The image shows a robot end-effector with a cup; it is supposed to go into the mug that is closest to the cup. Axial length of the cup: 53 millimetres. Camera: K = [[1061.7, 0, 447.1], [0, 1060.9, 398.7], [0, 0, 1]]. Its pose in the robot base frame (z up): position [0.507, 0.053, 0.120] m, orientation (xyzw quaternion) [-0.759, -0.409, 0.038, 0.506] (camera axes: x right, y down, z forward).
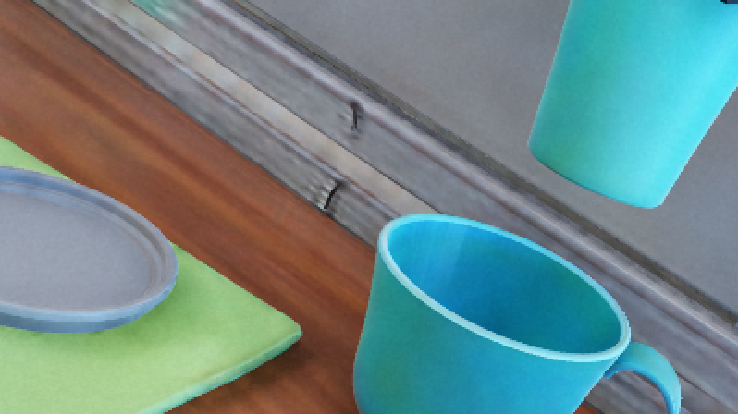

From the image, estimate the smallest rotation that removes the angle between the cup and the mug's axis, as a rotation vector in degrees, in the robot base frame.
[3, 2, 0]

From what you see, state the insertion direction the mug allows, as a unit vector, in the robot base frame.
[0.00, 0.00, -1.00]

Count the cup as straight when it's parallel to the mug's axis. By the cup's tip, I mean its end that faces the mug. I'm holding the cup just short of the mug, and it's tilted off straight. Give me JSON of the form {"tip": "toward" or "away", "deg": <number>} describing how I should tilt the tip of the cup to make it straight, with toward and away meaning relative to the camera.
{"tip": "away", "deg": 3}

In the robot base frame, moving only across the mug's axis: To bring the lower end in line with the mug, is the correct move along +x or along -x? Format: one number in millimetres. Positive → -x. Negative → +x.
5.4

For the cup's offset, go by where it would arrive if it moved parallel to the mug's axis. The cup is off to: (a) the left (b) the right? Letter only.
b

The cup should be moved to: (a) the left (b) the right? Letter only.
a

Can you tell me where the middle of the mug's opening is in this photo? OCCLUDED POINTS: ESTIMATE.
(507, 279)

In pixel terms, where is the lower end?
(592, 176)

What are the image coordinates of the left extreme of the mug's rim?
(392, 227)

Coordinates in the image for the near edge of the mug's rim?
(483, 327)

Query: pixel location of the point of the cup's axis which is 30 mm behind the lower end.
(659, 32)

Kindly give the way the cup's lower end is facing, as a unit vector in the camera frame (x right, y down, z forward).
[-0.36, 0.82, 0.44]

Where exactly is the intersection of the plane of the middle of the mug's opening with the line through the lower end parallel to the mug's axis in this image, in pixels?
(538, 291)

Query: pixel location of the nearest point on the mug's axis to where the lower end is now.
(560, 163)

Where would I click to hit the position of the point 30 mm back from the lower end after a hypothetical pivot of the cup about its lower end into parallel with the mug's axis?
(659, 33)
